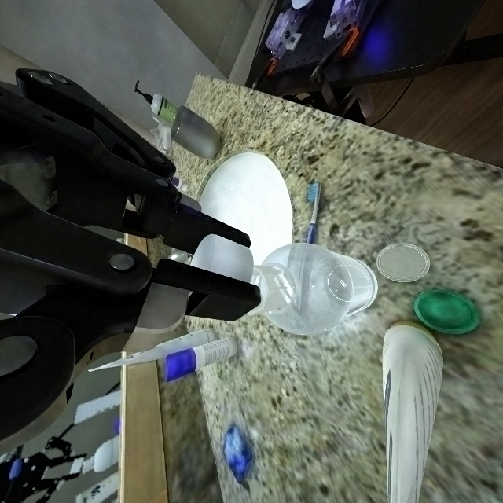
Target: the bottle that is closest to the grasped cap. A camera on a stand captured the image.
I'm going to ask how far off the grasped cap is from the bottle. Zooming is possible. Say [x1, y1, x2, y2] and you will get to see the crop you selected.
[180, 220, 300, 340]
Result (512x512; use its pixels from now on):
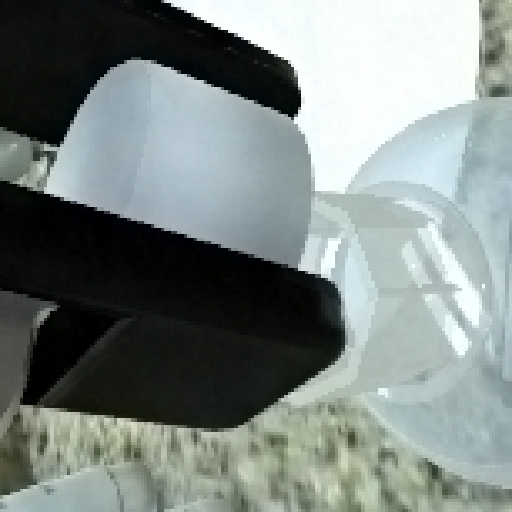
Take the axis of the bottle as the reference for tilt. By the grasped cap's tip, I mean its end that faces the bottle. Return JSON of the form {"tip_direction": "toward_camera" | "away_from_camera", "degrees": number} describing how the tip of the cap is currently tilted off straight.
{"tip_direction": "toward_camera", "degrees": 10}
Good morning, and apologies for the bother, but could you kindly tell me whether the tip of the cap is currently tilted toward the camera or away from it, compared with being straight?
Toward
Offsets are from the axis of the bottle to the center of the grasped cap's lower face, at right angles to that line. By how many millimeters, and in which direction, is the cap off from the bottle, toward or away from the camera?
5 mm away from the camera
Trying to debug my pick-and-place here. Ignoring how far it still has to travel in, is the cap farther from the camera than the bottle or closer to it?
Farther
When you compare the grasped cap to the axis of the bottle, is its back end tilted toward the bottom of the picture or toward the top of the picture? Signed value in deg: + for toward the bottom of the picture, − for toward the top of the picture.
-13
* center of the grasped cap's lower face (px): [237, 232]
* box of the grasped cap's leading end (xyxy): [175, 113, 314, 364]
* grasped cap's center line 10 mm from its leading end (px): [158, 208]
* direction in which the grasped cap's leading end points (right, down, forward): [0.80, 0.33, 0.51]
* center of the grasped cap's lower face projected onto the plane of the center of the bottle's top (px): [265, 233]
